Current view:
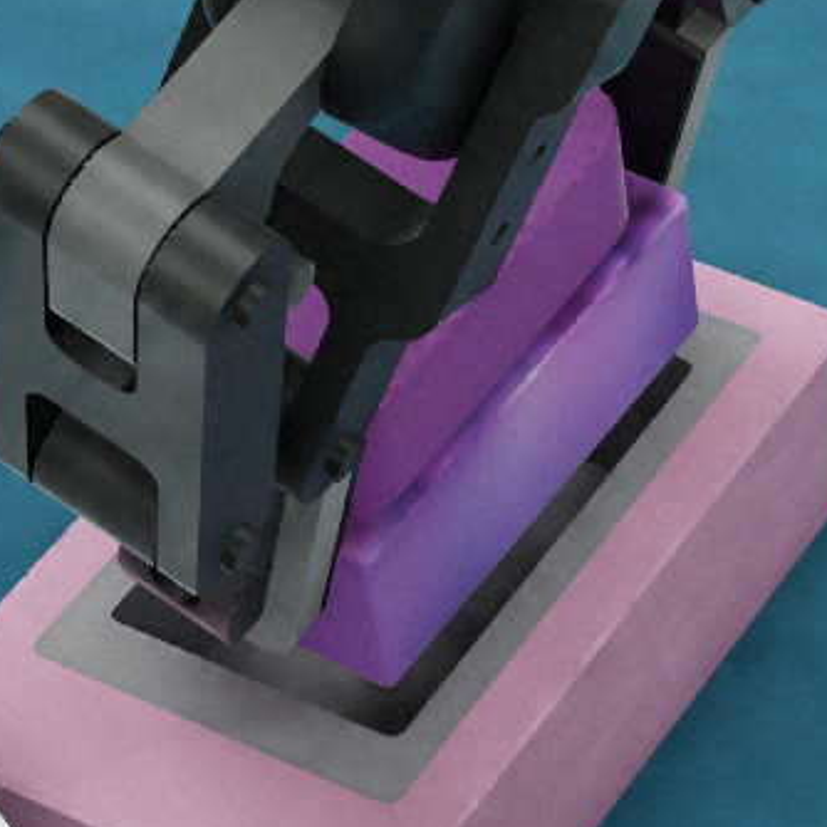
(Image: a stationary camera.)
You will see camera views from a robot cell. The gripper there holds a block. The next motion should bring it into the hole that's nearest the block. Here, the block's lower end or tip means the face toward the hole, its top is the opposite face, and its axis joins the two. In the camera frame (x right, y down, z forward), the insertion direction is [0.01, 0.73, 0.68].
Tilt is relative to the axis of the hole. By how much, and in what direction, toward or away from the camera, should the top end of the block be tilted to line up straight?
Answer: 4° away from the camera
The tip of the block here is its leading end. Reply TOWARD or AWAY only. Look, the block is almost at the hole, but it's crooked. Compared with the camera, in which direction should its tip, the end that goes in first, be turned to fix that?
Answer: TOWARD
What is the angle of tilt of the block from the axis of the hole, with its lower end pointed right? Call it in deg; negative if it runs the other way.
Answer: 6
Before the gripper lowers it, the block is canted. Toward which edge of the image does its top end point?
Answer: Left
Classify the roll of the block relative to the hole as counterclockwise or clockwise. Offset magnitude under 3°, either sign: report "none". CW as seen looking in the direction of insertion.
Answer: clockwise
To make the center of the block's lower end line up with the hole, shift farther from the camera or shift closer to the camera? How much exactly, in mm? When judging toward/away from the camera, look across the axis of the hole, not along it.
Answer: 0.4 mm closer
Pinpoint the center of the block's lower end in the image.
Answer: (438, 453)
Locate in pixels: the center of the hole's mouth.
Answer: (411, 487)
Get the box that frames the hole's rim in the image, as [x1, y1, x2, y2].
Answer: [106, 261, 699, 740]
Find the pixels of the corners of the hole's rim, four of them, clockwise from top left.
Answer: (424, 261), (699, 365), (396, 740), (106, 617)
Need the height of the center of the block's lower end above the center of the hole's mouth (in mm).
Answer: 4.8
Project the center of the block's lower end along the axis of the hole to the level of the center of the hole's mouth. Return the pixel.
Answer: (439, 485)
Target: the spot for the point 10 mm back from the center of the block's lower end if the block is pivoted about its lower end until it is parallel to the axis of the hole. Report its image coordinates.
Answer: (438, 386)
